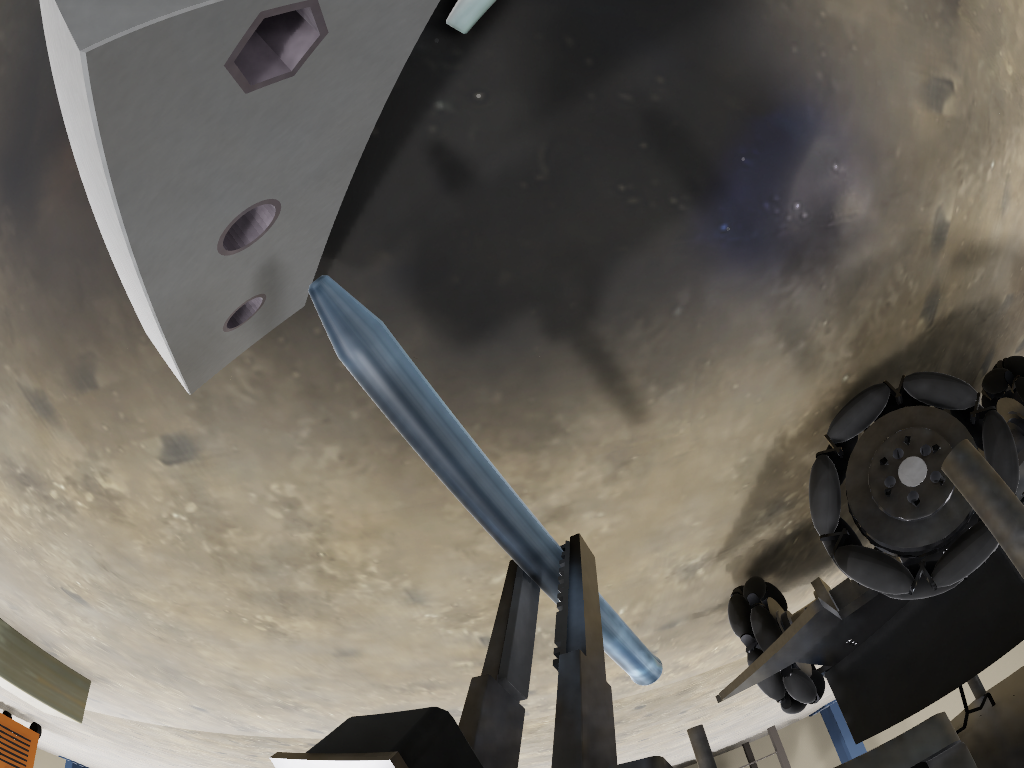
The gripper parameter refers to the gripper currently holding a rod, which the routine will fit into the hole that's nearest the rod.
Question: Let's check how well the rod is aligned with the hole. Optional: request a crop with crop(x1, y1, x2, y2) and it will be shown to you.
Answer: crop(210, 120, 500, 410)
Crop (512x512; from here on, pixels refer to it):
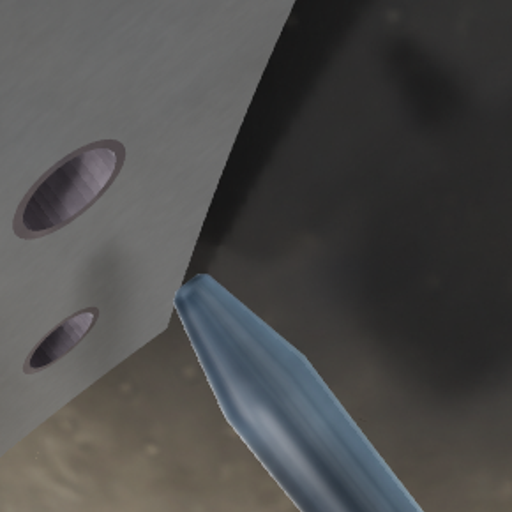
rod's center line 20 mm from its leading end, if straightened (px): [273, 387]
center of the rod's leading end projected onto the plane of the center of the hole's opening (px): [103, 177]
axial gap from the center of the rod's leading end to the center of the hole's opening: 21.4 mm
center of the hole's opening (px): [69, 190]

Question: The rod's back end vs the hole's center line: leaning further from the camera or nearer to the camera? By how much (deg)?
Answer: 13.7° further

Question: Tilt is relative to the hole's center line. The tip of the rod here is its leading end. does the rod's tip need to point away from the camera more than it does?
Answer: yes
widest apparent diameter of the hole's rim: 115 px
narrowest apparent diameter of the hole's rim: 46 px
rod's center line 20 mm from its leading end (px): [268, 391]

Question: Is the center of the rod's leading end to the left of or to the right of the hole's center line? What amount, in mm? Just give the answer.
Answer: 5.0 mm right
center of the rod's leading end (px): [186, 282]
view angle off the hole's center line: 65.2°
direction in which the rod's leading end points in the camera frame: [-0.53, -0.76, -0.38]

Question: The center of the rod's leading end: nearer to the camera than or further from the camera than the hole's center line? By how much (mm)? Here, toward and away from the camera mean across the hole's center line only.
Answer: 4.5 mm further

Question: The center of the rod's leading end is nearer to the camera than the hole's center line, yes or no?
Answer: no
